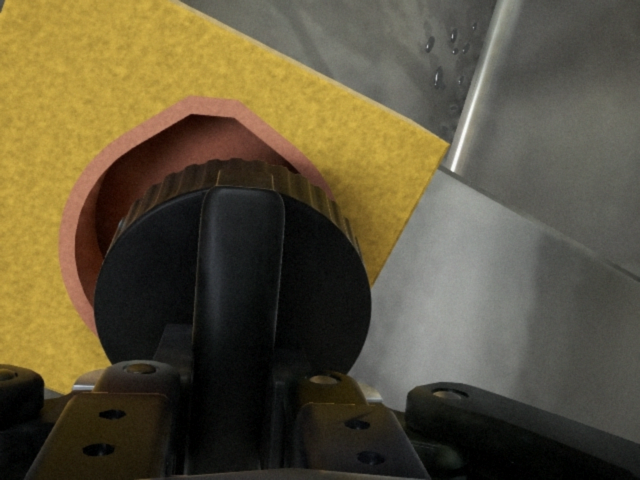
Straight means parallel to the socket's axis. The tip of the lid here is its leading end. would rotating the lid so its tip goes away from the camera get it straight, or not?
yes
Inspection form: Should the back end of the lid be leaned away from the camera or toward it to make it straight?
The back end should be leaned 6.1° toward the camera.
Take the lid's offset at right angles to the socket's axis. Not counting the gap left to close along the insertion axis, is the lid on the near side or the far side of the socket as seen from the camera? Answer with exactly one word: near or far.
far
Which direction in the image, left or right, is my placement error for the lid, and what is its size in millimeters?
Right, 9.4 mm
